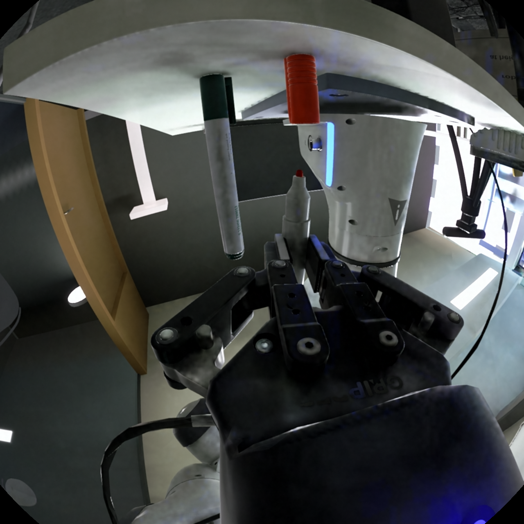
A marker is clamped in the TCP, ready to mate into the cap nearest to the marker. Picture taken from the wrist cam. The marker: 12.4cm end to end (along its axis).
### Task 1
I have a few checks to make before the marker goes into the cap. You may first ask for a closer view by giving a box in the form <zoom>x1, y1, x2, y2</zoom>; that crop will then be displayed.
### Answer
<zoom>260, 100, 380, 220</zoom>
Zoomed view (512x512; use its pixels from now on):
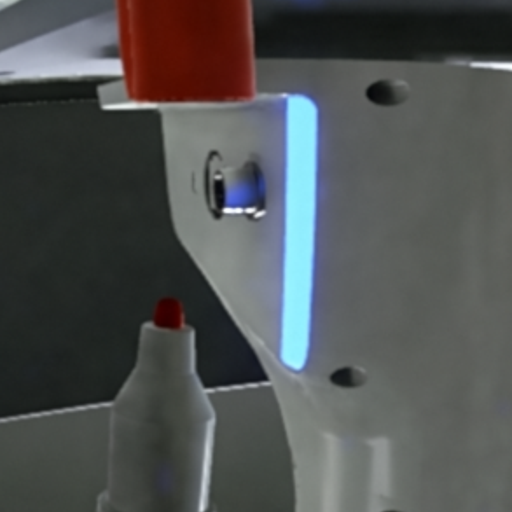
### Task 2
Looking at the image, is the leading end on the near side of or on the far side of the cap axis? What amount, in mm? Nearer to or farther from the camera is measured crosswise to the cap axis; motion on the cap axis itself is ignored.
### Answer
Can't tell exactly from this view: somewhere between 19.0 mm to the near side and 11.0 mm to the far side. A closer look or another angle would help.
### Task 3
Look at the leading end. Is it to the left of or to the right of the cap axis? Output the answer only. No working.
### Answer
left
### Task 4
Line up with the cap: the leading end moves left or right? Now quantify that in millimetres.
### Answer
right, 5.0 mm
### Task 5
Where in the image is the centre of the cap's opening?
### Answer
[194, 99]
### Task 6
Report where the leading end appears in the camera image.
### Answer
[169, 297]
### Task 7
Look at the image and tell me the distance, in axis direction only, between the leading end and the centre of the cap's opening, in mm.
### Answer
27.2 mm
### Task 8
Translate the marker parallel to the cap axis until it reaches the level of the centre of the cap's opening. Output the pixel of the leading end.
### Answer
[156, 99]
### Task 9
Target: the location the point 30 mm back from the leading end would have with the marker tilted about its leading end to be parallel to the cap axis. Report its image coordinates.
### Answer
[178, 503]
